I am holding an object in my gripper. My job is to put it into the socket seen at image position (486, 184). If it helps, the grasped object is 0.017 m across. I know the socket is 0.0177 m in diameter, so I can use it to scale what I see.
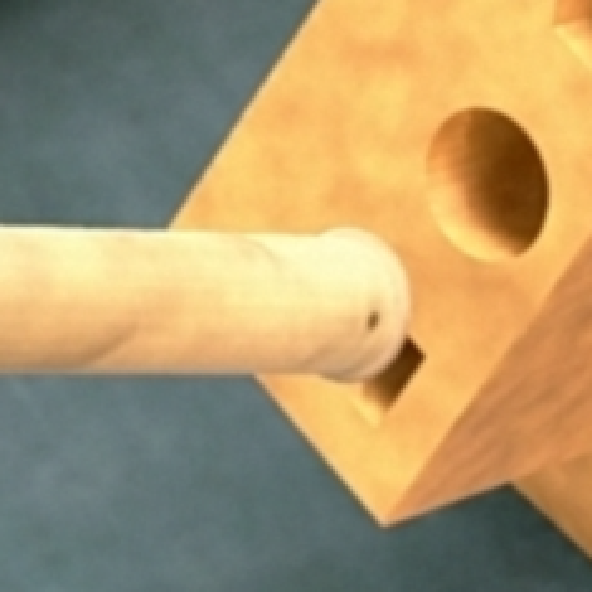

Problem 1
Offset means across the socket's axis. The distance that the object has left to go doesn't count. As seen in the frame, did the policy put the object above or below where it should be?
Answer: Below
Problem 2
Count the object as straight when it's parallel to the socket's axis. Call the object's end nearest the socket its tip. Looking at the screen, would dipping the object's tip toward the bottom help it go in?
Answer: No
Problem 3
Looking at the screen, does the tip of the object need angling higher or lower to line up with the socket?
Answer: Higher
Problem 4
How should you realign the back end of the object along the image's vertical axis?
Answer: Tilt it down
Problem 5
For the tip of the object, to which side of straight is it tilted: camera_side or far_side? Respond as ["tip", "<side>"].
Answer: ["tip", "far_side"]
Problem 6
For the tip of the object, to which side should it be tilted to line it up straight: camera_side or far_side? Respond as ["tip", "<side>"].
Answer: ["tip", "camera_side"]
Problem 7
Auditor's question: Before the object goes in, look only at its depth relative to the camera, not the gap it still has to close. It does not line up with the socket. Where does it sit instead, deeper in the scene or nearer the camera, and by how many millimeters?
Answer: Deeper in the scene, 6.2 mm
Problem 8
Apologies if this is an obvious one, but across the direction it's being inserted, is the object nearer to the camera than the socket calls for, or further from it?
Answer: further
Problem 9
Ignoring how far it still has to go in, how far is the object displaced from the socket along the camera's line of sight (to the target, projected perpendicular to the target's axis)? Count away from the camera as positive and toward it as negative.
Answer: +6.2 mm
